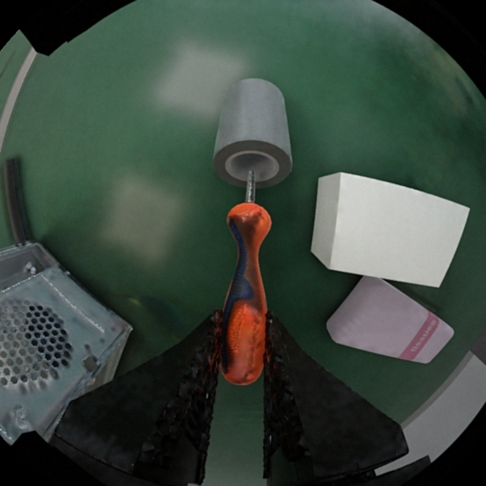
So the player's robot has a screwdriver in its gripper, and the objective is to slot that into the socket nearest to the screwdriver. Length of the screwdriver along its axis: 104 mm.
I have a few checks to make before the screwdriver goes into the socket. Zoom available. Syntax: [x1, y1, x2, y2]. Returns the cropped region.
[150, 110, 350, 310]
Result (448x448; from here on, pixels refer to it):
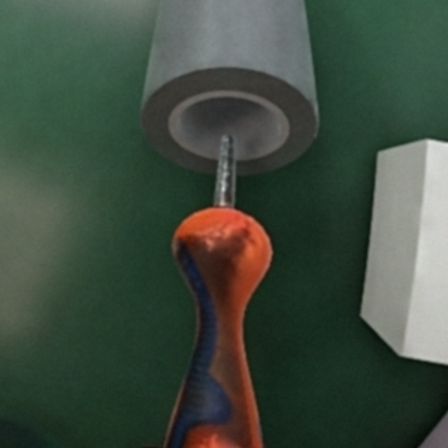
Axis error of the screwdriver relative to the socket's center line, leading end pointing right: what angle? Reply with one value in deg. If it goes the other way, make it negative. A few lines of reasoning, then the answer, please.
Leading end at [228, 137]
50 mm back along its center line: [216, 375]
If it were straight, that would be at [219, 373]
The difference has a component of 3.3 px left
At about 5.33 px/mm, that's 3.3 / 5.33 = 0.6 mm
Its rear end leans asin(0.6 / 50) = 1° that way, so its leading end points right
Final answer: 1
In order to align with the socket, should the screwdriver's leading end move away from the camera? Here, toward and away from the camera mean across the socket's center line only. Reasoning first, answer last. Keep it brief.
Leading end at [228, 137], socket at [228, 128]
Gap along the axis ≈ 0.3 mm
Pushed straight in, it lands at [228, 136]
Its miss has a component of 7.3 px away from the camera
Scale that way ≈ 2.86 px/mm
Offset = 7.3 / 2.86 = 2.6 mm
Final answer: No
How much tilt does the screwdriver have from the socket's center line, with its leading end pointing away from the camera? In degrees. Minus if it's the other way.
-15
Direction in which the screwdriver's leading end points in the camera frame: [0.05, -1.00, 0.06]
